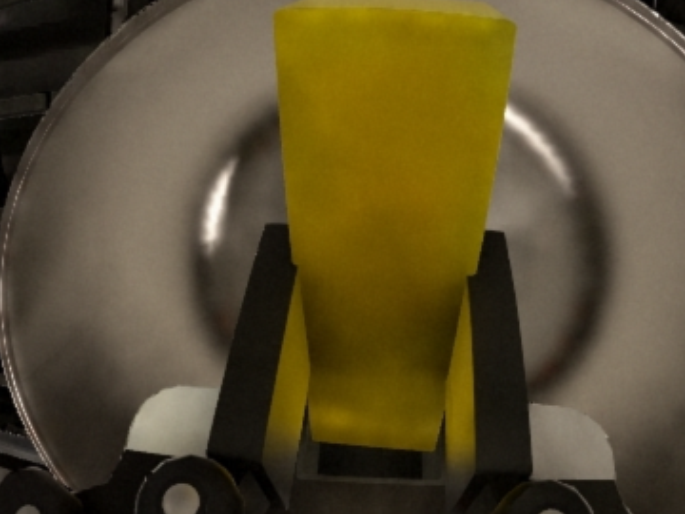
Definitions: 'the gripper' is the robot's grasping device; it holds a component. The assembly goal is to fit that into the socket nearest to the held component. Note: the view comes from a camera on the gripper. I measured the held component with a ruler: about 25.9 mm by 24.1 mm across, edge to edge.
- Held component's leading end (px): (377, 402)
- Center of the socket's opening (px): (374, 418)
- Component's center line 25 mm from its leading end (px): (382, 320)
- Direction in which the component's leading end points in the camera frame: [0.00, 0.68, 0.74]
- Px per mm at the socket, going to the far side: 3.9
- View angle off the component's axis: 37°
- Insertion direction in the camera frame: [0.00, 0.53, 0.85]
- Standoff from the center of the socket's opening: 4 mm
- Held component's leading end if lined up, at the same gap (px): (375, 410)
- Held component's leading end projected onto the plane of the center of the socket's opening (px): (376, 410)

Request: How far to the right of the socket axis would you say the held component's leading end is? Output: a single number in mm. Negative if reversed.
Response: 0

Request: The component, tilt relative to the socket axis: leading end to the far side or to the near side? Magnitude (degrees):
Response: 10° to the near side

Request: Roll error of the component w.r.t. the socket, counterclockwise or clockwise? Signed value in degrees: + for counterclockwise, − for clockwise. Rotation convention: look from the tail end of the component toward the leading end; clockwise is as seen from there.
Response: -3

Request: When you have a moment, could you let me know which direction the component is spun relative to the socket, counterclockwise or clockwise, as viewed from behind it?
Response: Clockwise

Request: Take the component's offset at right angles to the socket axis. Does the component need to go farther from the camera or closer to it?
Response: Closer to the camera, by 2 mm.

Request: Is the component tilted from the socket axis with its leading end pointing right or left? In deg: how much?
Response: 1° right
